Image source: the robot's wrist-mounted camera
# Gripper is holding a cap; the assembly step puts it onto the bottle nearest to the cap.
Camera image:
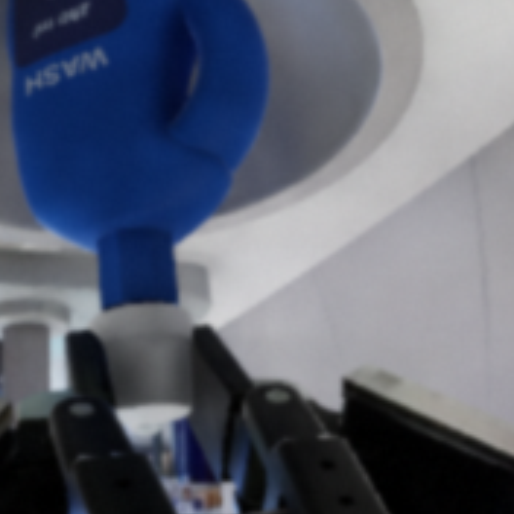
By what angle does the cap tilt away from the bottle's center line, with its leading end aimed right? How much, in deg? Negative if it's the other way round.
-1
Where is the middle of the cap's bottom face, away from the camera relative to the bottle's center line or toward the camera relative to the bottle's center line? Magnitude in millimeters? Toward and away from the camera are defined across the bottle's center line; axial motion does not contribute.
Can't tell exactly from this view: somewhere between 8.0 mm toward and 2.0 mm away. A closer look or another angle would help.
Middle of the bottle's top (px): (140, 311)
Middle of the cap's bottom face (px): (139, 322)
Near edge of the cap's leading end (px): (138, 302)
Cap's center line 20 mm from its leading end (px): (146, 403)
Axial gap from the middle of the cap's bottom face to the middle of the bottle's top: 3.3 mm
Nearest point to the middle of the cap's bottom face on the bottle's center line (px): (141, 324)
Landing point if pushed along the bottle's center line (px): (138, 309)
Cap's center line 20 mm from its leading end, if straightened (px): (145, 404)
